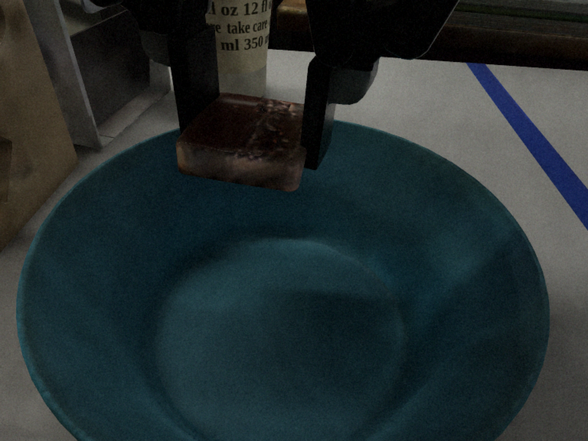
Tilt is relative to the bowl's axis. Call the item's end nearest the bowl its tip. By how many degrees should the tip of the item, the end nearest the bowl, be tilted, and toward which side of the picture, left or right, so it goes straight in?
2° to the right

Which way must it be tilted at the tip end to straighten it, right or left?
right

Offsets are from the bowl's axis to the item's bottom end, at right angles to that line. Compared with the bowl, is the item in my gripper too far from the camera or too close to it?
It's too far from the camera.

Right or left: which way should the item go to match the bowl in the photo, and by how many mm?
Right, 15 mm

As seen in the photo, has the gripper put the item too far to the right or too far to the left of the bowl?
It has put it too far to the left.

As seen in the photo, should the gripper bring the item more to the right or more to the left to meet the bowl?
It should bring it more to the right.

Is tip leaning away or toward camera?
toward

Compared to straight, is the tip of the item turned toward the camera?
Yes

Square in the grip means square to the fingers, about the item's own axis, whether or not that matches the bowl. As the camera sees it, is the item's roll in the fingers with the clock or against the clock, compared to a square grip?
against the clock

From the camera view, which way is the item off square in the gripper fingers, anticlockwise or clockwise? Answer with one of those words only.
anticlockwise
